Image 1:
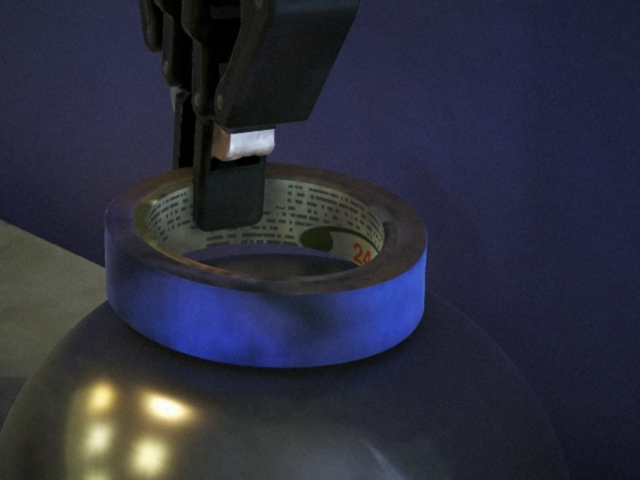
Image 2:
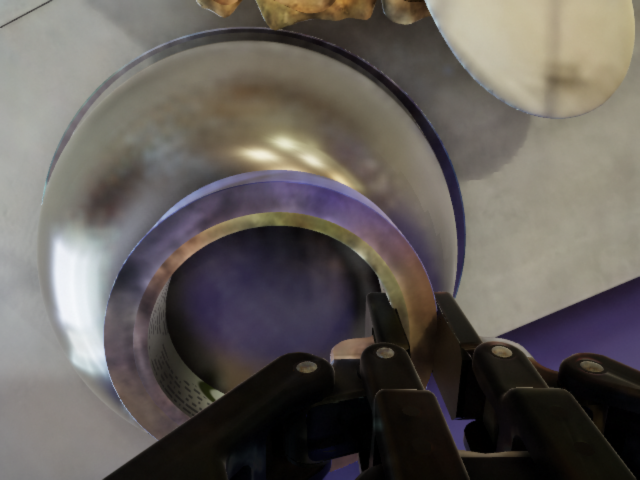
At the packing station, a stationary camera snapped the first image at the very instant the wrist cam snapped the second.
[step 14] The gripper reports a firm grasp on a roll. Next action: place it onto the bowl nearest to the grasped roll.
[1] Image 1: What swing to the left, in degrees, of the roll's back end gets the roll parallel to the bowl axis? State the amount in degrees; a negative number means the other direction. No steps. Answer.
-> 0

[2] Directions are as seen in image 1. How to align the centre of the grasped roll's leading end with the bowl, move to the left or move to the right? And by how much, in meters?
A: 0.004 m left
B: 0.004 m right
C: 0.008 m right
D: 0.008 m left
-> C

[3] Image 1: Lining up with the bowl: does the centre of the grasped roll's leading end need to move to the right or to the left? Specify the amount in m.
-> right, 0.008 m

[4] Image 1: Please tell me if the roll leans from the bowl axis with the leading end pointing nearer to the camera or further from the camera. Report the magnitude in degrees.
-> 0°

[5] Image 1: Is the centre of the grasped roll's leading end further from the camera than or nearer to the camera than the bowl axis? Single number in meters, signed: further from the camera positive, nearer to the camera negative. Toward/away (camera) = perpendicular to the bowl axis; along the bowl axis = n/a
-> 0.011
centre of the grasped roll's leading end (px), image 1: [266, 292]
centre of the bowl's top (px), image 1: [293, 314]
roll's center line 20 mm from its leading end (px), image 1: [269, 232]
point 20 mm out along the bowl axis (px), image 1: [296, 253]
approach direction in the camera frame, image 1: [-0.06, 0.91, 0.41]
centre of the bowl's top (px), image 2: [236, 320]
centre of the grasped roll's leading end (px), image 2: [275, 312]
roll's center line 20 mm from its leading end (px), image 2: [271, 340]
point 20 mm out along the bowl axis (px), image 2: [228, 349]
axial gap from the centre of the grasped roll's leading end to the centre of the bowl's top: 0.001 m
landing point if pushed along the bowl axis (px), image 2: [275, 311]
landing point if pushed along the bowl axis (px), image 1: [266, 297]

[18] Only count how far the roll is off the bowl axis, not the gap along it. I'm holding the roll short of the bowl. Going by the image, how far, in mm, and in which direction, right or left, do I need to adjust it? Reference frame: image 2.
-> 12 mm, left

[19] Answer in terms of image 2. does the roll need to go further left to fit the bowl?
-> yes
